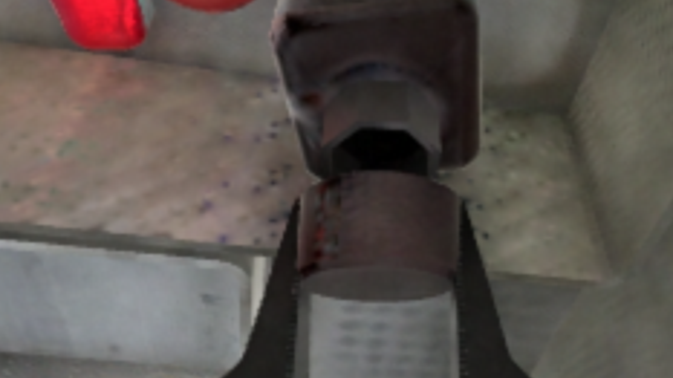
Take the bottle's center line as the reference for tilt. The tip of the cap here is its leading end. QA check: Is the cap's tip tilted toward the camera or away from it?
The tip is tilted 25° toward the camera.

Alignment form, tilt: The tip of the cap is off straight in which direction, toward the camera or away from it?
The tip is off straight by 25° toward the camera.
